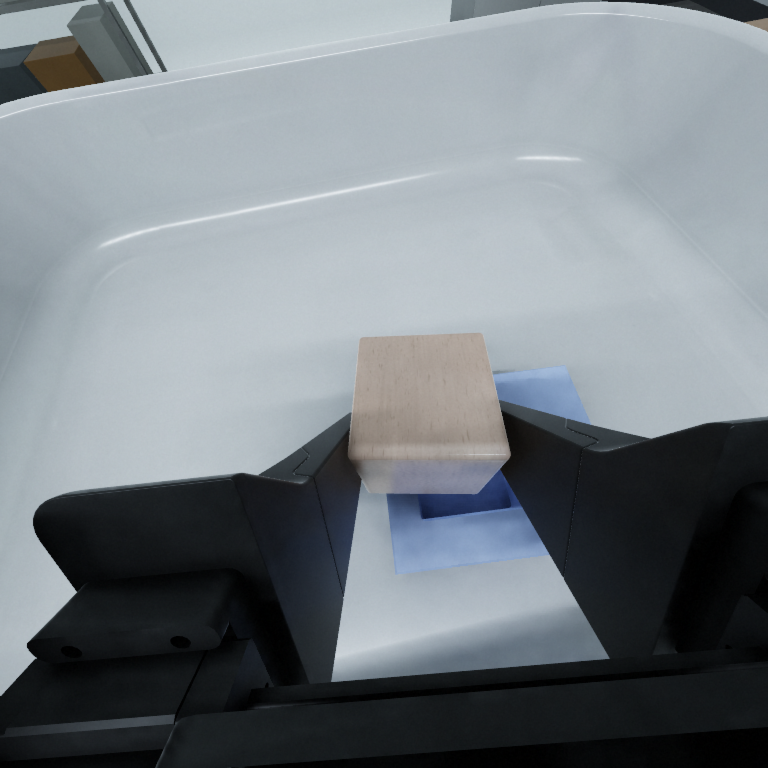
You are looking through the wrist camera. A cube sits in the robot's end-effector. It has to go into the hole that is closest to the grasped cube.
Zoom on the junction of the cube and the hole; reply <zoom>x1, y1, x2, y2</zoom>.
<zoom>260, 200, 660, 600</zoom>
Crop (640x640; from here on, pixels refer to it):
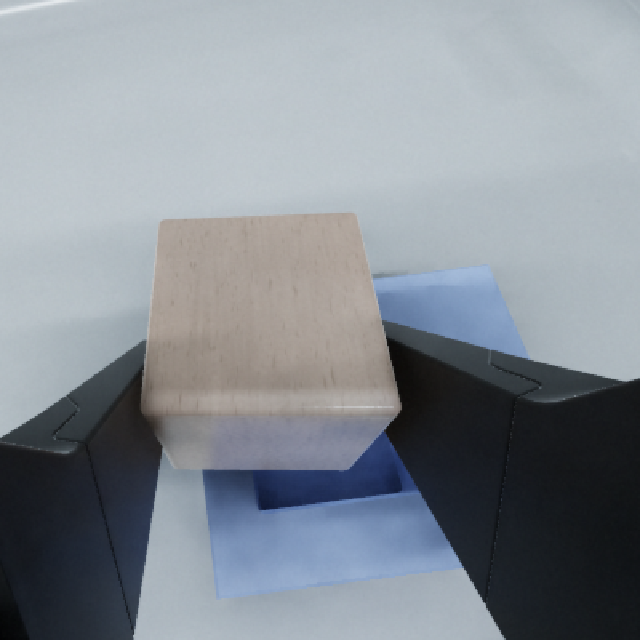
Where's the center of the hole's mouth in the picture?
(326, 409)
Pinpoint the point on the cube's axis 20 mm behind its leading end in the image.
(257, 354)
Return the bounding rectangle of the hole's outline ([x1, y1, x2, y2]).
[231, 319, 439, 514]
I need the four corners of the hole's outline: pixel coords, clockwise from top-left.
(231, 339), (385, 319), (439, 491), (258, 514)
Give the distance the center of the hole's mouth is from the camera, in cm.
14.3 cm
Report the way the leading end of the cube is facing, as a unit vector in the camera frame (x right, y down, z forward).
[0.08, 0.55, 0.83]
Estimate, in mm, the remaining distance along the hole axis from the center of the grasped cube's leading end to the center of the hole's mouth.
12.4 mm
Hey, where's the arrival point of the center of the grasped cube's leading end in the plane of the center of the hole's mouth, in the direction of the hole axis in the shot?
(253, 394)
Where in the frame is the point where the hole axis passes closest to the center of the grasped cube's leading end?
(336, 401)
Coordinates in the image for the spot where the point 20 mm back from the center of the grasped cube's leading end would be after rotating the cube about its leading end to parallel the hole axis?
(260, 366)
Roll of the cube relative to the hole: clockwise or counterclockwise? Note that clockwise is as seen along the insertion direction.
Clockwise
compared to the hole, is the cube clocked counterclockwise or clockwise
clockwise
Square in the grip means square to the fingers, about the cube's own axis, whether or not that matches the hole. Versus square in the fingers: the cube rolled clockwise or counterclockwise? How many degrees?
6° clockwise
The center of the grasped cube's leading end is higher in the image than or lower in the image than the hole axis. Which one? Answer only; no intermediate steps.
Higher
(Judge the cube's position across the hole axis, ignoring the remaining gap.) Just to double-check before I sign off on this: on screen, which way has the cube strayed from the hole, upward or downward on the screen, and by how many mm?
Upward, 4.8 mm
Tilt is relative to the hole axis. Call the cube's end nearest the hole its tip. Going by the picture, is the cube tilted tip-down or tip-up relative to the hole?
tip-down
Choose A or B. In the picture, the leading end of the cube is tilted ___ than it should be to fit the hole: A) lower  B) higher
A
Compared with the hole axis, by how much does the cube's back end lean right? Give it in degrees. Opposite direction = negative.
-1
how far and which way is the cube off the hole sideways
21.7 mm left
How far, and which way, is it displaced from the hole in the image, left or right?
21.7 mm left
